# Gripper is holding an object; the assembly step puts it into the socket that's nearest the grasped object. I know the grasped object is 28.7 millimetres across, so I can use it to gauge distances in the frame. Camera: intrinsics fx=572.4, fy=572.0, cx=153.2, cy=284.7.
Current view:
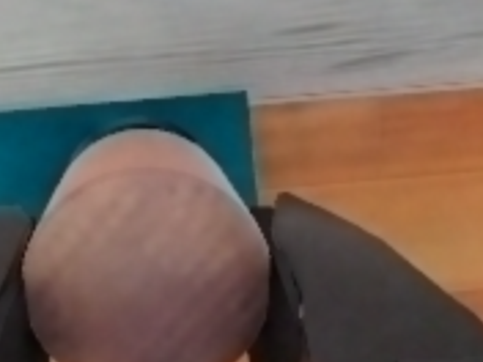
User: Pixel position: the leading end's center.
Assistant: (144, 220)
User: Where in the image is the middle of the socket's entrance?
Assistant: (140, 197)
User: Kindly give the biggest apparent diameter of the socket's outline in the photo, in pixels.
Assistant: 158
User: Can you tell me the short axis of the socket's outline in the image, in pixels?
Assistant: 155
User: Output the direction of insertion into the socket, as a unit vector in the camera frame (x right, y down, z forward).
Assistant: [-0.05, -0.19, 0.98]
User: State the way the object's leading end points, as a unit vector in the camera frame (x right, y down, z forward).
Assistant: [-0.03, -0.39, 0.92]
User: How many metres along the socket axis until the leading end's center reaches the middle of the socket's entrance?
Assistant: Unclear when looking along the axis: roughly 0.012 to 0.024 m. A look from the side would help.
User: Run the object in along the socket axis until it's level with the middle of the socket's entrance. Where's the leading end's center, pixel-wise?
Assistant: (141, 212)
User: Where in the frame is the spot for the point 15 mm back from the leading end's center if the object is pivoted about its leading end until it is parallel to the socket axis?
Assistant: (147, 229)
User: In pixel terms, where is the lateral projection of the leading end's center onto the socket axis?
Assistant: (143, 202)
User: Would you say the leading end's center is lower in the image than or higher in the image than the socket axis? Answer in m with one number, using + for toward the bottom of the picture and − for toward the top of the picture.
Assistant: 0.003
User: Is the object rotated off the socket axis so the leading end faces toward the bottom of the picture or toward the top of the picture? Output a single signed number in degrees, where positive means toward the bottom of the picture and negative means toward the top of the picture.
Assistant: -12
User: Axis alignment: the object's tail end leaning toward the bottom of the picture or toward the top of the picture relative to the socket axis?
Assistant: Down
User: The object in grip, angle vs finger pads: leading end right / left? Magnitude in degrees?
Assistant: 0 degrees
